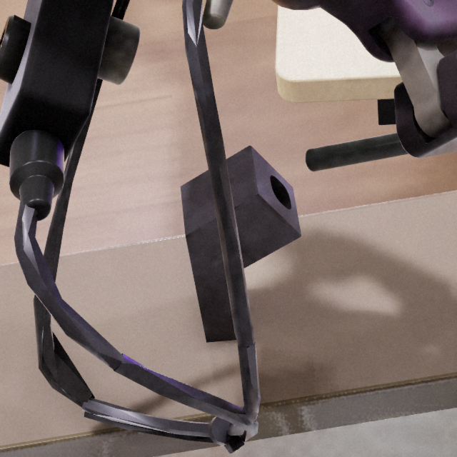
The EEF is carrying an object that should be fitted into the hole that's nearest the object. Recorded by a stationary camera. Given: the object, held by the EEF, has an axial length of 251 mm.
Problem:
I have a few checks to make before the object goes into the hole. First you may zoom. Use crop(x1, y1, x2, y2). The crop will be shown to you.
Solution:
crop(220, 50, 400, 230)
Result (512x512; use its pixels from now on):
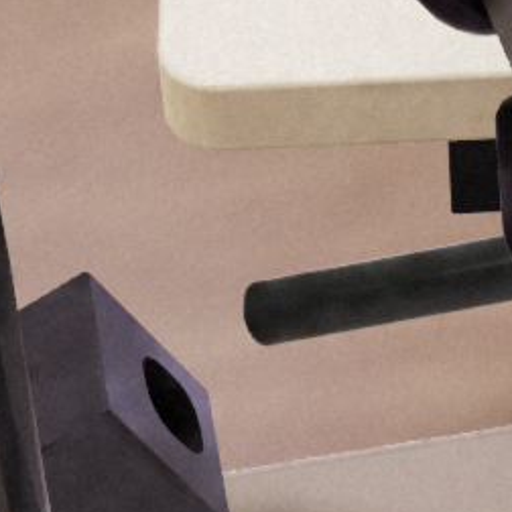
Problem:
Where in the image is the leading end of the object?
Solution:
(250, 316)
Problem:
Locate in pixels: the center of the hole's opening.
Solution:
(173, 405)
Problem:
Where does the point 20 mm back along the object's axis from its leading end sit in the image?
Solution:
(397, 288)
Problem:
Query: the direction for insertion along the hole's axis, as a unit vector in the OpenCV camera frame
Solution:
[-0.81, 0.46, 0.36]
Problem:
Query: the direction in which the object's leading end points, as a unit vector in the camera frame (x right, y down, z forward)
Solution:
[-0.91, 0.16, 0.39]
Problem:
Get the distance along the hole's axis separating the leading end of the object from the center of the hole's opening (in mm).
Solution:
14
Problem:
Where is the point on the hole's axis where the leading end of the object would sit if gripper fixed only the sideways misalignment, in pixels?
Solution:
(266, 351)
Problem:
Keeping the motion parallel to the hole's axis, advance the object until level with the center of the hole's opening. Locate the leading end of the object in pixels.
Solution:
(157, 369)
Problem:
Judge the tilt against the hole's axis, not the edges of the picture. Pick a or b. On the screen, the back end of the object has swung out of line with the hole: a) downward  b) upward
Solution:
a
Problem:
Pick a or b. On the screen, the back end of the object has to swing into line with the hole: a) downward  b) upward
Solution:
b
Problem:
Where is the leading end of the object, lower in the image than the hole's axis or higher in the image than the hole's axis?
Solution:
Higher
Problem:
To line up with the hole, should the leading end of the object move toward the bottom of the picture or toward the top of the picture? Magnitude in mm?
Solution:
5 mm down
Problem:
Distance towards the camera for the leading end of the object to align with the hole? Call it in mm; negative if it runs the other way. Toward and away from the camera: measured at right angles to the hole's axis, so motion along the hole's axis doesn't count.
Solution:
2
